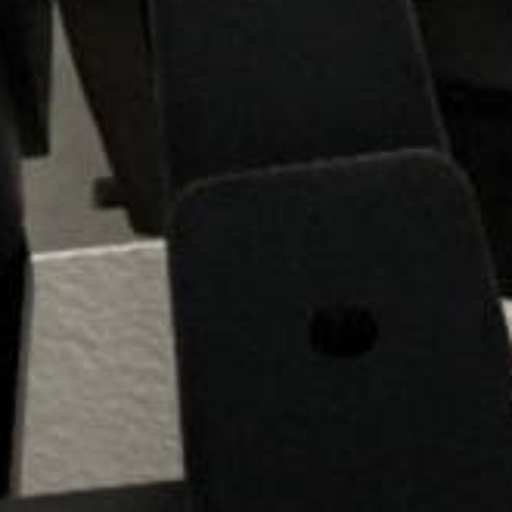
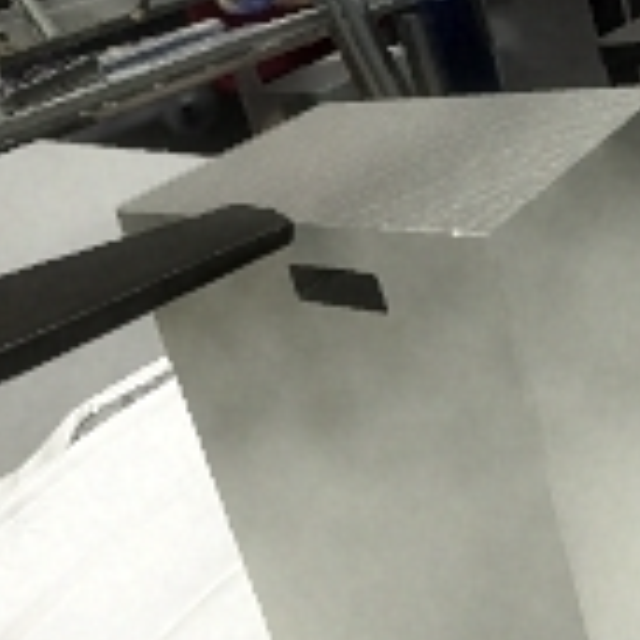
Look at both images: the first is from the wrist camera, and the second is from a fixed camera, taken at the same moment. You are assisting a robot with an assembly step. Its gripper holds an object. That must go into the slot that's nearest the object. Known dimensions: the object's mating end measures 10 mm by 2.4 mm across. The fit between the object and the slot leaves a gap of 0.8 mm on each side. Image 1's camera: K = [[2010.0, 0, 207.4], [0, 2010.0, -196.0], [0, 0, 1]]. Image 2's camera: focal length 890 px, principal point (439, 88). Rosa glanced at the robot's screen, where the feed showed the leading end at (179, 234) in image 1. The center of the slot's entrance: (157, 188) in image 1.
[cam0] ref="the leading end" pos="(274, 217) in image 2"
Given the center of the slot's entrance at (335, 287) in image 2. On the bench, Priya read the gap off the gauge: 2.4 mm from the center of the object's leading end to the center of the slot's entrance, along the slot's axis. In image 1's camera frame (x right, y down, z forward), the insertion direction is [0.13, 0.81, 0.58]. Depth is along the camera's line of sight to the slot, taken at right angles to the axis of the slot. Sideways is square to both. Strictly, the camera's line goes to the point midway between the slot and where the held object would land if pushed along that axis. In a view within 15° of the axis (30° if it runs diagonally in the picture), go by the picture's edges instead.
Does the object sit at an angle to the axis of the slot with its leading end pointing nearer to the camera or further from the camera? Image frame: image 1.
further
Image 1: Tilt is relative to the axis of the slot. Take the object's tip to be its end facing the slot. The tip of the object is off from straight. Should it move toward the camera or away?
toward
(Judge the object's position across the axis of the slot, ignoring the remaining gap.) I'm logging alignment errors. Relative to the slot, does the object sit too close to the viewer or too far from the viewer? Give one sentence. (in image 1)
It sits too close to the viewer.
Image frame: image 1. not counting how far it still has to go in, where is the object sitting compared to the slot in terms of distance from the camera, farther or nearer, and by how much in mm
nearer, 8 mm
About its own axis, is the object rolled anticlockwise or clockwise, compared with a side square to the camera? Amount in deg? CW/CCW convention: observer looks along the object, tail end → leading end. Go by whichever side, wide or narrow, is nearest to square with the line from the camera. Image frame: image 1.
clockwise, 19°
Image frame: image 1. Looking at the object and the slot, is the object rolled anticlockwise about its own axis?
no
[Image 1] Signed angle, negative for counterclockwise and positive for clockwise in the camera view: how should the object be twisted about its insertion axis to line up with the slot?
-10°
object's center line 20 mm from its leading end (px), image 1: (147, 88)
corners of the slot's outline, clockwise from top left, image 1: (92, 178), (221, 164), (222, 197), (91, 212)
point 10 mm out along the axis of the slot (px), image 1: (140, 107)
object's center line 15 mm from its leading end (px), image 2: (122, 278)
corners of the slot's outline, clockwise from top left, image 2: (286, 262), (376, 272), (388, 314), (298, 300)
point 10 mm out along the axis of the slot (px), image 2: (253, 347)
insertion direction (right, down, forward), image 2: [0.59, -0.33, 0.74]
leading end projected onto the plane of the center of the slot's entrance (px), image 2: (293, 206)
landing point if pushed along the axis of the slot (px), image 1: (183, 253)
